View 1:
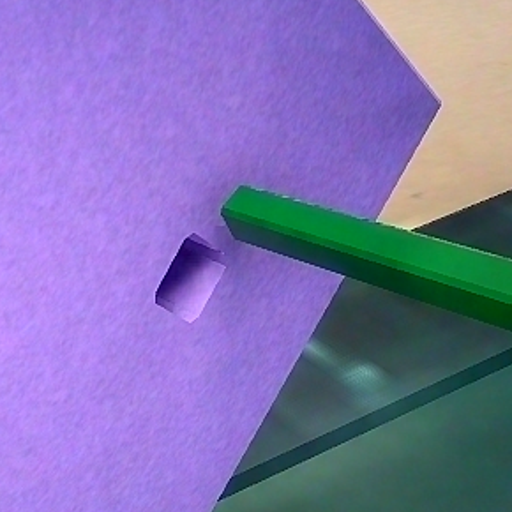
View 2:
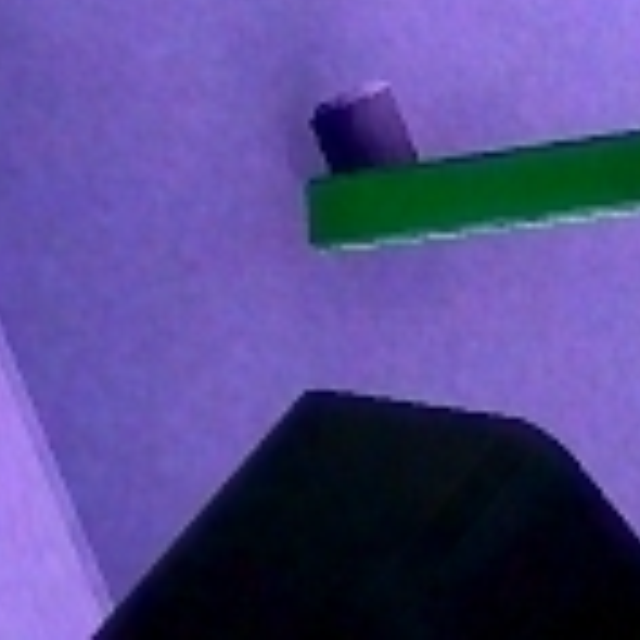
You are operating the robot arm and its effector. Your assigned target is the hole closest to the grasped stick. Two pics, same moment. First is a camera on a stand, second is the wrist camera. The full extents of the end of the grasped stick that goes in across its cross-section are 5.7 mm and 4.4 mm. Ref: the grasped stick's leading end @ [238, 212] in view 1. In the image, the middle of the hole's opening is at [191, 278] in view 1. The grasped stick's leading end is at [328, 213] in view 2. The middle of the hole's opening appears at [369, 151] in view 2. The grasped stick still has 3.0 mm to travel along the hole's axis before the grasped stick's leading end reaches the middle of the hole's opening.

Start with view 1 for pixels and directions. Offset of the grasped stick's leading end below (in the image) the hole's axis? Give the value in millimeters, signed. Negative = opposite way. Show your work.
Leading end at [238, 212], hole at [191, 278]
Gap along the axis ≈ 3.0 mm
Pushed straight in, it lands at [217, 203]
Its miss has a component of 79.3 px toward the top of the picture
Scale that way ≈ 8.82 px/mm
Offset = 79.3 / 8.82 = 9.0 mm
Final answer: -9.0

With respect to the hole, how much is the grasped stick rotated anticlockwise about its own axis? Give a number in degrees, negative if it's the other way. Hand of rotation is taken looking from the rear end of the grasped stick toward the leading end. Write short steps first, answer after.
Across its leading end, its midline runs from [226, 226] to [250, 197]
Matched to the hole, that would run from [229, 229] to [247, 194]
So it's rolled about 19° clockwise
Final answer: -19

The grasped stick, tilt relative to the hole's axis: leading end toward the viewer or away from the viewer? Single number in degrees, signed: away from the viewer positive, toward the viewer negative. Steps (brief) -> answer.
If it were straight, the grasped stick would be seen about 58° from end-on
It's seen about 50° from end-on
Its rear end leans 58 - 50 = 8° toward the viewer, so its leading end points away from the viewer
Final answer: 8

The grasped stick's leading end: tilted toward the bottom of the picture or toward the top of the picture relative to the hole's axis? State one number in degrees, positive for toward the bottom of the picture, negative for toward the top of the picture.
3

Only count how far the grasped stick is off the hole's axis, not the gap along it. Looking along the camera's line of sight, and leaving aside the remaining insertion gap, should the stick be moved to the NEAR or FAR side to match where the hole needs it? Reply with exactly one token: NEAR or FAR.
FAR

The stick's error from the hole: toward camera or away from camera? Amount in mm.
Toward camera, 1.8 mm.

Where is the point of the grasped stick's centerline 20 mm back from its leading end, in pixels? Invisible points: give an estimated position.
[392, 259]

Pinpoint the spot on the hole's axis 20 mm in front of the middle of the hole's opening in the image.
[340, 348]

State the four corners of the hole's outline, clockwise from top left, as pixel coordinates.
[189, 229], [231, 257], [193, 325], [150, 300]

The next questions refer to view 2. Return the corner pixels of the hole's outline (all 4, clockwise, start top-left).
[305, 111], [385, 75], [432, 190], [354, 231]

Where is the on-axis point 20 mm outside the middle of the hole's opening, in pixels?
[535, 89]

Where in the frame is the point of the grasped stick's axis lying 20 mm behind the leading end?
[502, 189]

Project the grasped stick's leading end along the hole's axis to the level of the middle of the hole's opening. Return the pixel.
[304, 222]

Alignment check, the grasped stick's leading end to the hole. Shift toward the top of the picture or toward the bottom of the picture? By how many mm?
3.5 mm up
